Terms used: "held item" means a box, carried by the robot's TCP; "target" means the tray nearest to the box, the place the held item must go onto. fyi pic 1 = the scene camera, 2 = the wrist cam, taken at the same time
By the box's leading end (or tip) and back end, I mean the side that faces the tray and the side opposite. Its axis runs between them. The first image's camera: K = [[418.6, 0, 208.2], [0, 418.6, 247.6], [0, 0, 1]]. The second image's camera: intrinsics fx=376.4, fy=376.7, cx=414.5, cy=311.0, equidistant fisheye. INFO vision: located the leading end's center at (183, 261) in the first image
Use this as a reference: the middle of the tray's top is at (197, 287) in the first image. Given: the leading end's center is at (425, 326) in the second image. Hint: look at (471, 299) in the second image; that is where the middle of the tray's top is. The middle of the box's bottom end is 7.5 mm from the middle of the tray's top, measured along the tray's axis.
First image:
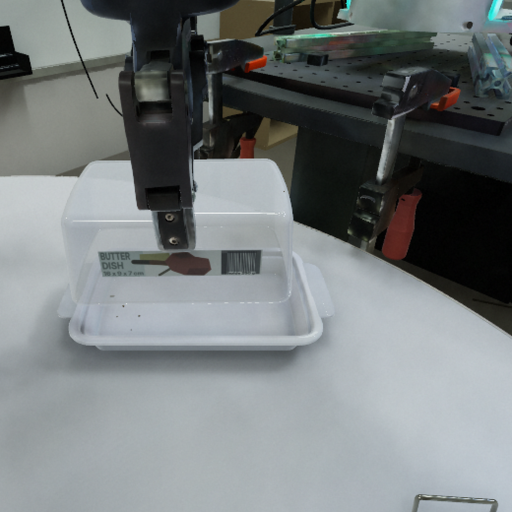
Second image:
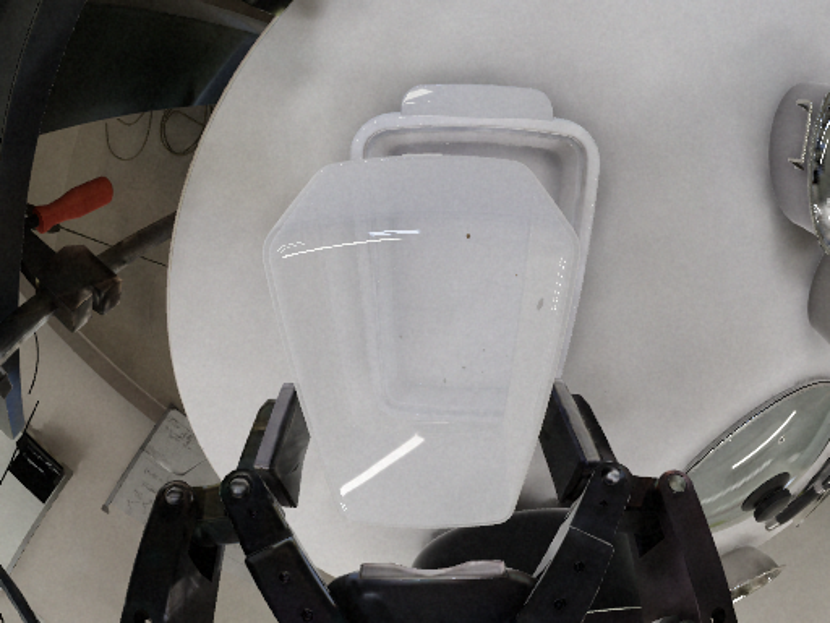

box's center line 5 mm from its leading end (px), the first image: (183, 256)
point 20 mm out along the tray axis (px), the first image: (196, 264)
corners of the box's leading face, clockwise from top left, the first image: (92, 228), (278, 225), (297, 303), (64, 306)
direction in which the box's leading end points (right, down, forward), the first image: [0.01, 0.79, 0.62]
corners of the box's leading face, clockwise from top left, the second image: (306, 160), (539, 155), (503, 434), (351, 434)
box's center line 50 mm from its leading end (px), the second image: (424, 408)
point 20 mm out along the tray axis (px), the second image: (473, 323)
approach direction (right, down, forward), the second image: [0.10, -0.50, 0.86]
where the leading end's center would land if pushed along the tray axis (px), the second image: (426, 317)
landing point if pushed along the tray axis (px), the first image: (183, 269)

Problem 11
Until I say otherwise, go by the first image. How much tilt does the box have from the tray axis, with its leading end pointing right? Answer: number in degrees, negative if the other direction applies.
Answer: 1

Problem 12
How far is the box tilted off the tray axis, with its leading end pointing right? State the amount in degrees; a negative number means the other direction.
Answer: 1

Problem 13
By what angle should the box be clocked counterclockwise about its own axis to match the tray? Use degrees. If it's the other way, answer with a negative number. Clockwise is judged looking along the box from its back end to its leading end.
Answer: 0

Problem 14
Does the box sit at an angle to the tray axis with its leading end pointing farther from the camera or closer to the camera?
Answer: farther

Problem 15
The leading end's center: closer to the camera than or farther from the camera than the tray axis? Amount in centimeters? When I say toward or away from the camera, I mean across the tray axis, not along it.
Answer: farther, 2.05 cm

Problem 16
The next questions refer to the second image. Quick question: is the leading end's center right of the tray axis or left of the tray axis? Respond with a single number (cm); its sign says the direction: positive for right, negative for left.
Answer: -2.00

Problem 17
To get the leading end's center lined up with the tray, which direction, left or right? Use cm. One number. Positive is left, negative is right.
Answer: -2.00
